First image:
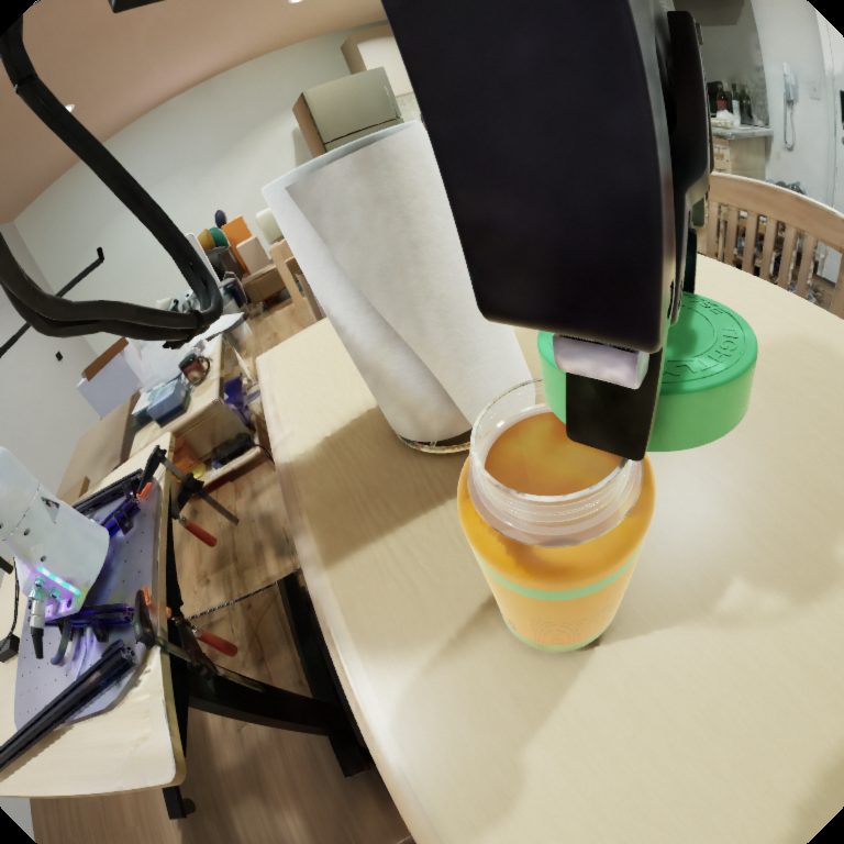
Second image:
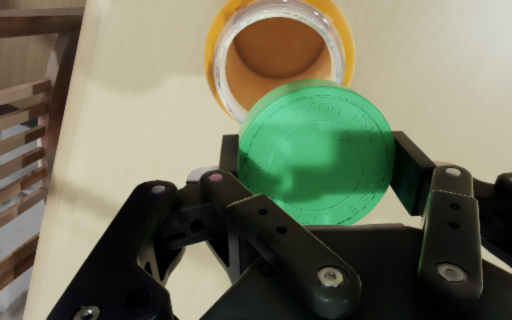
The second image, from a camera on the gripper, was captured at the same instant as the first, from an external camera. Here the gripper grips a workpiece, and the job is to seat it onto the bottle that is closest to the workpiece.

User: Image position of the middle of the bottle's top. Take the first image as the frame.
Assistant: (552, 429)

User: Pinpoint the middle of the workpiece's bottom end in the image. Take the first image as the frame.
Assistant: (647, 377)

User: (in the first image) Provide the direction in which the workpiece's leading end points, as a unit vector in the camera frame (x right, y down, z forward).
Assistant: [0.29, 0.78, 0.55]

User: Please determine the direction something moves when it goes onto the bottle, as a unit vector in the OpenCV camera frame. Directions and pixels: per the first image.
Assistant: [0.30, 0.69, 0.66]

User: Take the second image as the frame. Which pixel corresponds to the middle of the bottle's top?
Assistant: (277, 79)

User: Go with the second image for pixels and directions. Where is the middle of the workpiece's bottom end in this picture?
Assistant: (308, 153)

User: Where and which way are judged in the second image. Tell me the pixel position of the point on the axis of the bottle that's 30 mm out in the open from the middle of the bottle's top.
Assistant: (277, 96)

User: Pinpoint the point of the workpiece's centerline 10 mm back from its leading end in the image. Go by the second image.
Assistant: (312, 160)

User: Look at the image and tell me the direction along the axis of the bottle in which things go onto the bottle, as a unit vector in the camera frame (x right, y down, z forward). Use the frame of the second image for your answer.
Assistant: [0.06, -0.44, 0.89]

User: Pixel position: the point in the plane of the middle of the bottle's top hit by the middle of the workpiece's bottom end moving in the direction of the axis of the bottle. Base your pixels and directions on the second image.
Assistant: (305, 136)

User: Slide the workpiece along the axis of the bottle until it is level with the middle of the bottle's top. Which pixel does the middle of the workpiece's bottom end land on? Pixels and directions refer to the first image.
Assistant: (642, 422)

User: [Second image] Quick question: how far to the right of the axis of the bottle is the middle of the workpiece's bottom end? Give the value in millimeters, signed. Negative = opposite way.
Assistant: 11.3

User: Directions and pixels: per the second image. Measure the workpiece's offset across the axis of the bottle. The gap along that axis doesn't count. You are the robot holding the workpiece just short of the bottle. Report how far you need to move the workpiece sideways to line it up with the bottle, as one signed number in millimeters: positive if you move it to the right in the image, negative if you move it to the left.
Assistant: -11.3 mm

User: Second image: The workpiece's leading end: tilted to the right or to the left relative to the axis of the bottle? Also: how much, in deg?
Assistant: left, 7 degrees

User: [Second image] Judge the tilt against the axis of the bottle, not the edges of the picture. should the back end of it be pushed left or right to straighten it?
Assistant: left

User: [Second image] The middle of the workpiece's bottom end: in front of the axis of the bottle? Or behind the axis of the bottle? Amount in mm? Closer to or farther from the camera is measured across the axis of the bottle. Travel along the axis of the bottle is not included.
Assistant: behind, 31.9 mm

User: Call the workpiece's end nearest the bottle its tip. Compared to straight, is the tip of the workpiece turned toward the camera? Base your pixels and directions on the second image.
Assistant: No

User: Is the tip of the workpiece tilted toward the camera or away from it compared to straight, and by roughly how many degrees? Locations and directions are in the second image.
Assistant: Away from the camera, 4°
